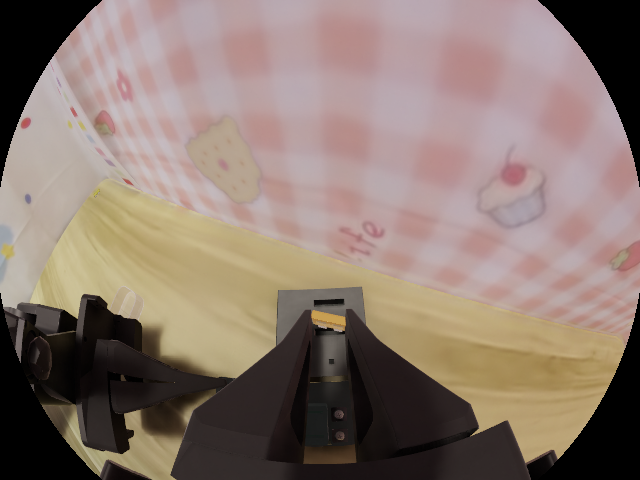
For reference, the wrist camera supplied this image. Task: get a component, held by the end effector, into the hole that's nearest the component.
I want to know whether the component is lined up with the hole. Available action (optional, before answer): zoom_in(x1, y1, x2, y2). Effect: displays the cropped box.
zoom_in(250, 270, 350, 370)
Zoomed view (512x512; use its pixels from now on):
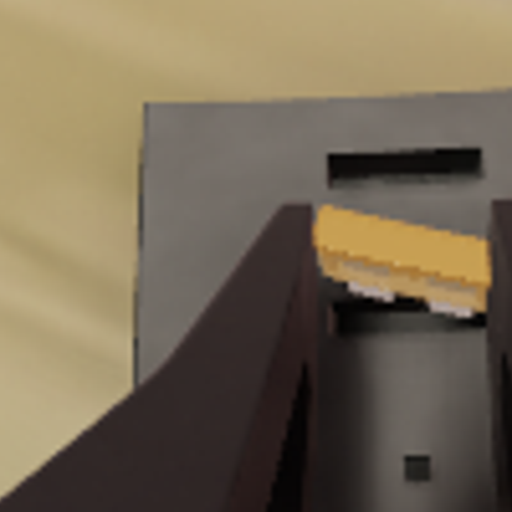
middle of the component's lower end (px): (410, 302)
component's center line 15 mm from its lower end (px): (406, 255)
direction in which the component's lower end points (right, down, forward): [0.07, 0.66, 0.75]

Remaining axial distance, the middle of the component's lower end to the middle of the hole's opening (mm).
Can't tell exactly from nearly end-on: probably 1 to 16 mm. A look from the side would help.
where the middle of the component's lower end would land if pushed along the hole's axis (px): (411, 311)
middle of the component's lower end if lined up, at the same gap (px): (411, 306)

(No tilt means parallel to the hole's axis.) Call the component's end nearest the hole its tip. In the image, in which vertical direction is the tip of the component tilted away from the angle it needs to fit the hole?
Down

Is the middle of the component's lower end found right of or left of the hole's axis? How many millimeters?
0.0 mm

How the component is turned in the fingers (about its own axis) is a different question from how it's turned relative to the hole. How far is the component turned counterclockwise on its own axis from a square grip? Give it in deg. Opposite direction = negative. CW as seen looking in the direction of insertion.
-15

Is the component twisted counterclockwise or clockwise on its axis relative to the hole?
clockwise

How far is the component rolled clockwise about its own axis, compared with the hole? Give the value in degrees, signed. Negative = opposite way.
16
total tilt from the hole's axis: 9 degrees
